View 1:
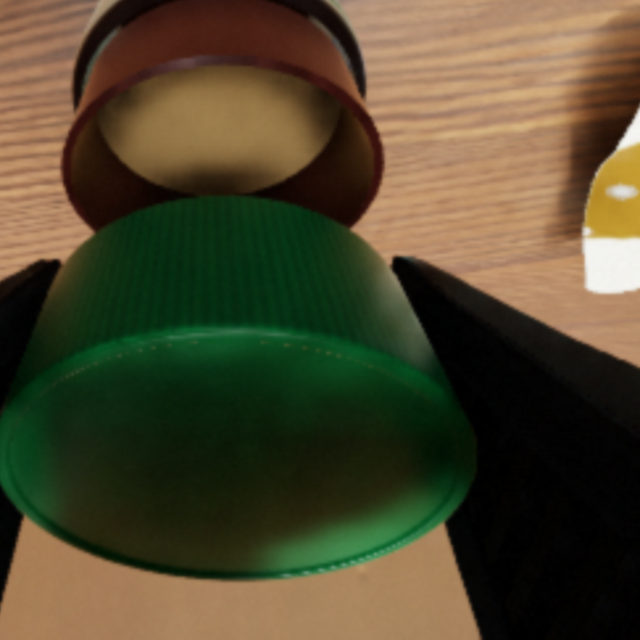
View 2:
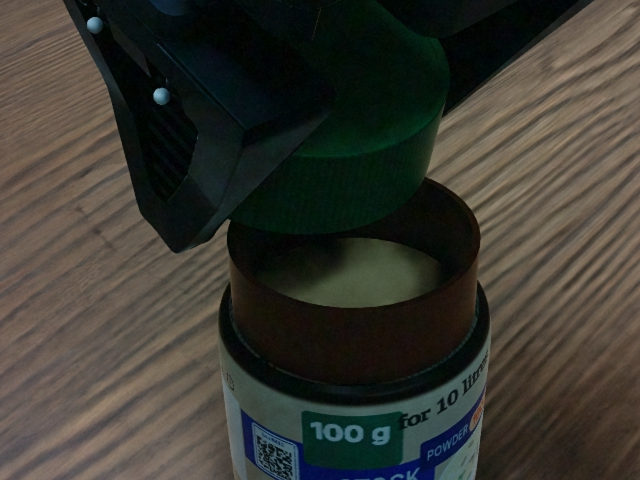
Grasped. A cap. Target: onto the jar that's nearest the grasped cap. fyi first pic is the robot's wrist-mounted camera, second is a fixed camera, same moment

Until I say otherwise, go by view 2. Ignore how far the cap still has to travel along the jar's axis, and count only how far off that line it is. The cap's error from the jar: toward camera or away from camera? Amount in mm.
Away from camera, 17.2 mm.
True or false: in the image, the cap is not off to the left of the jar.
False
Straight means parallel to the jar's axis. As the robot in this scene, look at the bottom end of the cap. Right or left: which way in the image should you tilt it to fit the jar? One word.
right
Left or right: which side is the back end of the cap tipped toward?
Right
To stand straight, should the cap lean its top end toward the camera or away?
away
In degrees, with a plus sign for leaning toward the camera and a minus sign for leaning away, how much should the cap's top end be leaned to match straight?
-11°
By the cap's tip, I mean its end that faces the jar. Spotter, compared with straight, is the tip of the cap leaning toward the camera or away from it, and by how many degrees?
Away from the camera, 11°
